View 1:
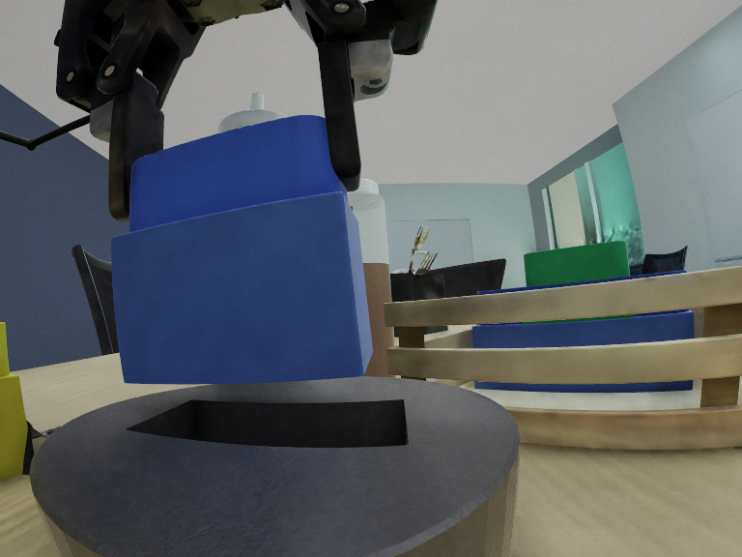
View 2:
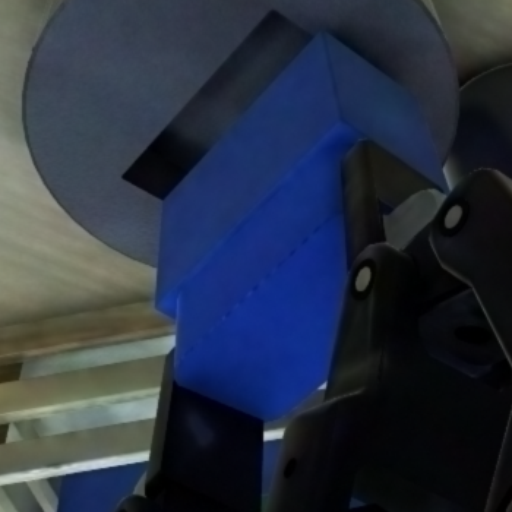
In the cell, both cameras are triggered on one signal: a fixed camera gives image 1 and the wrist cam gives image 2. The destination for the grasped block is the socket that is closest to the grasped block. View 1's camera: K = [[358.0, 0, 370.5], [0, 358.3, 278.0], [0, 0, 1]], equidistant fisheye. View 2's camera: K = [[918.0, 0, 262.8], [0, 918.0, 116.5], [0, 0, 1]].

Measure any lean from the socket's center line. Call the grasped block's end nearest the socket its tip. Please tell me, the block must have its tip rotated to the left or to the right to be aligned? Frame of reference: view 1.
To the left.
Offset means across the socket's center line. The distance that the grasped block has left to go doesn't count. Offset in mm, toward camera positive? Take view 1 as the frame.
-9.8 mm
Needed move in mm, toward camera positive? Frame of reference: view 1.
9.8 mm
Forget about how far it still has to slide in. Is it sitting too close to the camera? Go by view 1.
No
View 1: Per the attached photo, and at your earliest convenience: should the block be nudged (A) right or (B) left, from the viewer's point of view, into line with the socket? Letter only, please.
A
